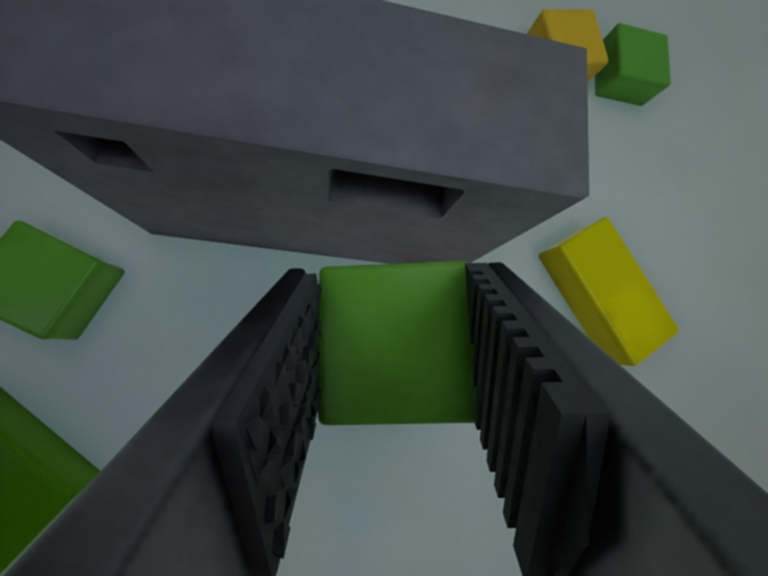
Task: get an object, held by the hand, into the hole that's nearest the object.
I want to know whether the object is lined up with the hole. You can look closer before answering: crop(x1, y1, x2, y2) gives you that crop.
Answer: crop(220, 0, 680, 460)
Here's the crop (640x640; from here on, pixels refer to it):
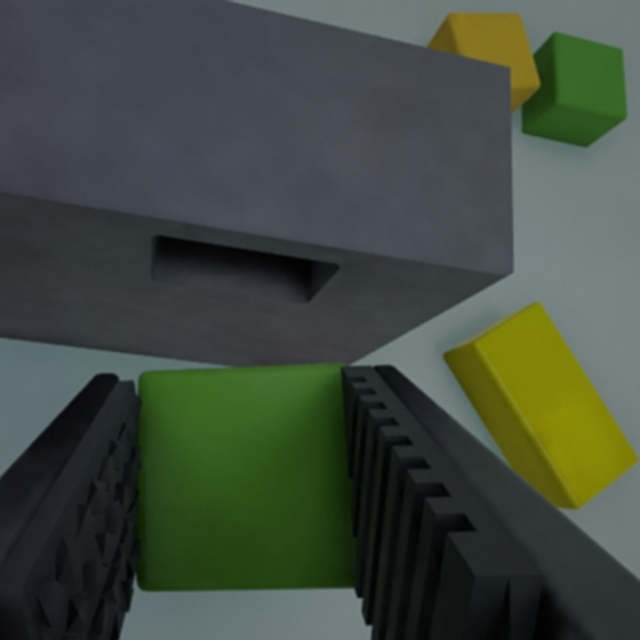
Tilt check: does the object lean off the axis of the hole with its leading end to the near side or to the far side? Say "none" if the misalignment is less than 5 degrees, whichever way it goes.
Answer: none
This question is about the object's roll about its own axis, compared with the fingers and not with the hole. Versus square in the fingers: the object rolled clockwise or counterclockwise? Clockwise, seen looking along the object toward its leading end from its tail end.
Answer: Counterclockwise
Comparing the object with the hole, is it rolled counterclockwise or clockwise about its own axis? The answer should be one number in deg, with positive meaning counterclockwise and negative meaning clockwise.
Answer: 13
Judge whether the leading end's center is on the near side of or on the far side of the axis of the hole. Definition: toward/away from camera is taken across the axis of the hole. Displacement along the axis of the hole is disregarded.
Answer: Near side
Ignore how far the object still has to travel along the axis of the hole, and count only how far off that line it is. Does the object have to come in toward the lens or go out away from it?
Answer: out
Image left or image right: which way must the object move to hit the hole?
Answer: Image left
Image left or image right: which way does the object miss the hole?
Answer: Image right
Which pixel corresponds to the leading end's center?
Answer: x=244, y=378
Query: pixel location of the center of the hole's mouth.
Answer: x=239, y=273
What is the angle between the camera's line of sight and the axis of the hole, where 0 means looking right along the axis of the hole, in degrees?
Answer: 65
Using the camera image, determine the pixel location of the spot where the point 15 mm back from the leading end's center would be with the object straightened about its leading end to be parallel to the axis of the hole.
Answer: x=235, y=479
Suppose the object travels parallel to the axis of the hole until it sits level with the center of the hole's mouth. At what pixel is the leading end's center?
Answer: x=253, y=260
